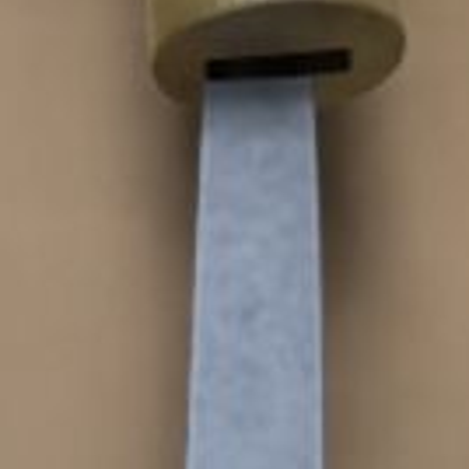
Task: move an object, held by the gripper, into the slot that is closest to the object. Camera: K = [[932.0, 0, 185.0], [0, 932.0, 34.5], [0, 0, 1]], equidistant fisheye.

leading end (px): (258, 81)
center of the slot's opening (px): (280, 66)
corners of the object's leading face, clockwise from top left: (202, 80), (313, 74), (314, 83), (205, 88)
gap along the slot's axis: 2.2 mm
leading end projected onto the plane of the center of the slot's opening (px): (257, 67)
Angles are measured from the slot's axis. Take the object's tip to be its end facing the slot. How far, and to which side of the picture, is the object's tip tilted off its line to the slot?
5.2° to the right
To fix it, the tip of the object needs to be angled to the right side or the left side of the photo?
It needs to be angled to the left side.
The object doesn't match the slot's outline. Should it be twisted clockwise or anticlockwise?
clockwise
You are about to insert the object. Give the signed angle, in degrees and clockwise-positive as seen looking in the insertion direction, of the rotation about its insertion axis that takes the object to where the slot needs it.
+5.8°
